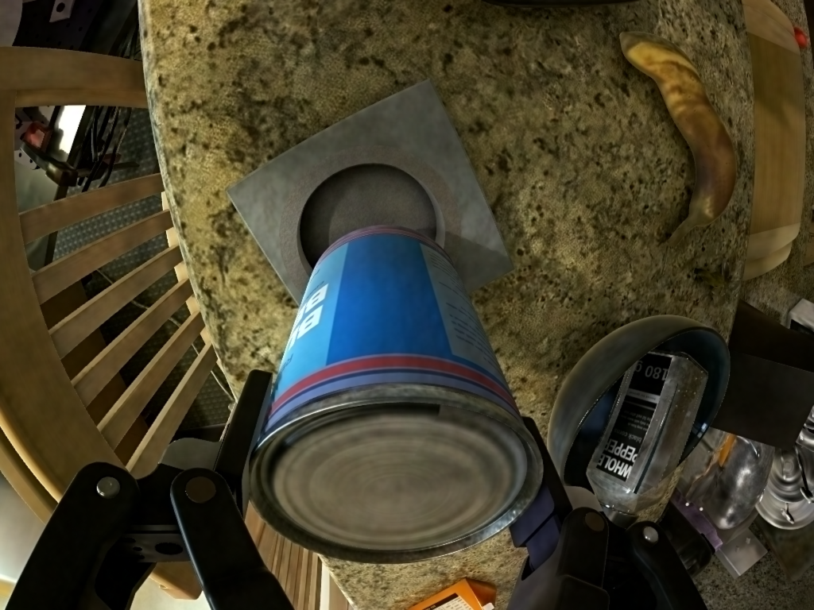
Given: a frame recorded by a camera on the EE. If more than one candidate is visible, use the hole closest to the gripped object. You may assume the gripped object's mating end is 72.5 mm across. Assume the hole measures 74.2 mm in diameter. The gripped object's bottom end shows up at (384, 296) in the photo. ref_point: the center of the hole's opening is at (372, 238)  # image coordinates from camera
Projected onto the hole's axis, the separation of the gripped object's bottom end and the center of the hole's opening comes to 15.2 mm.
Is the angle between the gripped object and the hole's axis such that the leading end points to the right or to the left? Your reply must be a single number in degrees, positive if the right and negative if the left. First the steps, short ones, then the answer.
Leading end at (384, 296)
50 mm back along its center line: (387, 357)
If it were straight, that would be at (401, 346)
The difference has a component of 17.5 px to the left
At about 2.73 px/mm, that's 17.5 / 2.73 = 6.4 mm
Its back end leans asin(6.4 / 50) = 7° that way, so its leading end points to the right
Final answer: 7
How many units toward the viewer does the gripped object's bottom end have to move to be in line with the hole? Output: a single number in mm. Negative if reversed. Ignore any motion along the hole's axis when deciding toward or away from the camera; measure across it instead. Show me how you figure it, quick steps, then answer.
Leading end at (384, 296), hole at (372, 238)
Gap along the axis ≈ 15.2 mm
Pushed straight in, it lands at (381, 285)
Its miss has a component of 47.1 px away from the viewer
Scale that way ≈ 1.89 px/mm
Offset = 47.1 / 1.89 = 24.9 mm
Final answer: 24.9
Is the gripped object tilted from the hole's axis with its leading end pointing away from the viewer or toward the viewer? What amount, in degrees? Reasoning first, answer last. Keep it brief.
If it were straight, the gripped object would be seen about 23° from end-on
It's seen about 27° from end-on
Its back end leans 27 - 23 = 4° away from the viewer, so its leading end points toward the viewer
Final answer: toward, 4 degrees
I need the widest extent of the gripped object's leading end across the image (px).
148 px
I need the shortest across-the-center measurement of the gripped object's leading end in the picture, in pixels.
132 px
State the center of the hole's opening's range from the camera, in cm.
19.4 cm
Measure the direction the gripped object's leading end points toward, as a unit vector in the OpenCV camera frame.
[-0.07, -0.47, 0.88]
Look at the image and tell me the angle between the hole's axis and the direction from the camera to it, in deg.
14 degrees
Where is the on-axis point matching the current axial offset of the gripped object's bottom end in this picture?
(375, 246)
